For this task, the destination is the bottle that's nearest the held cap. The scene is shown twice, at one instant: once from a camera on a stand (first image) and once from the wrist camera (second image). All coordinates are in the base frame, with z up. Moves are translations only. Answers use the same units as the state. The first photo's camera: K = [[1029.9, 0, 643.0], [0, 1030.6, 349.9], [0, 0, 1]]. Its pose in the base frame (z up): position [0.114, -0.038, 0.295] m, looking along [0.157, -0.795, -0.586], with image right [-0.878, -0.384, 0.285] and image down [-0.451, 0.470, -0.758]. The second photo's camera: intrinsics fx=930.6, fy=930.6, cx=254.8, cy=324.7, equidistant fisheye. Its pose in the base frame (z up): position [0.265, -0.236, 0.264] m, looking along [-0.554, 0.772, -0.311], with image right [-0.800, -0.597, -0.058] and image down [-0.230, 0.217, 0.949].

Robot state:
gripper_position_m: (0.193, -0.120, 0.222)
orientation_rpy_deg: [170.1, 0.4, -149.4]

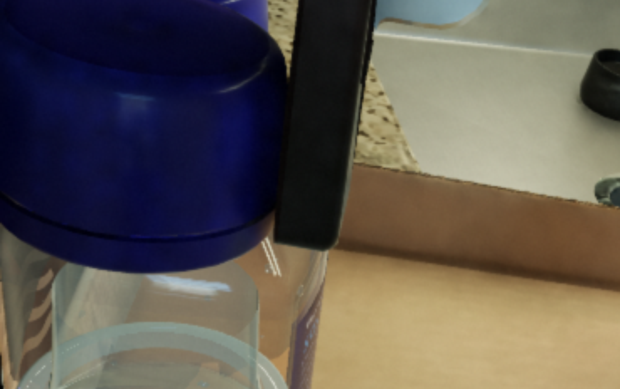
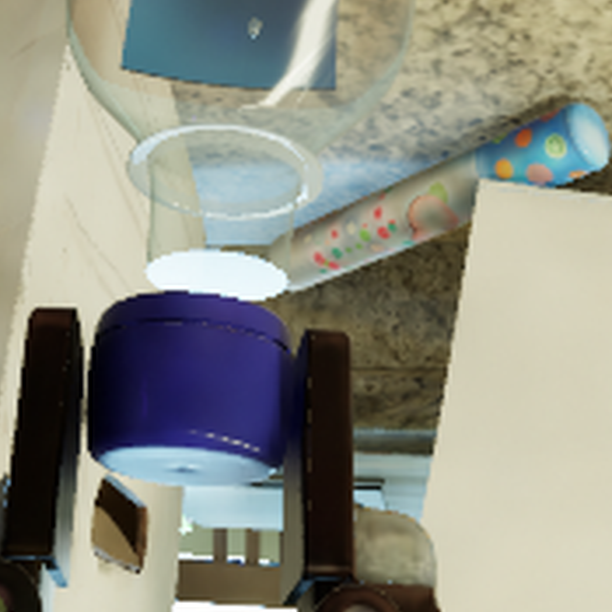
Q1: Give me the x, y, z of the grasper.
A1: (0.193, -0.120, 0.222)
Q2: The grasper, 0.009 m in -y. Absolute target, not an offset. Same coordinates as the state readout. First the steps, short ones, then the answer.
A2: Now at (0.193, -0.120, 0.222)
Move by (0.000, -0.009, 0.000)
x: 0.193 + 0.000 = 0.193
y: -0.120 - 0.009 = -0.129
z: 0.222 + 0.000 = 0.222
Answer: (0.193, -0.129, 0.222)
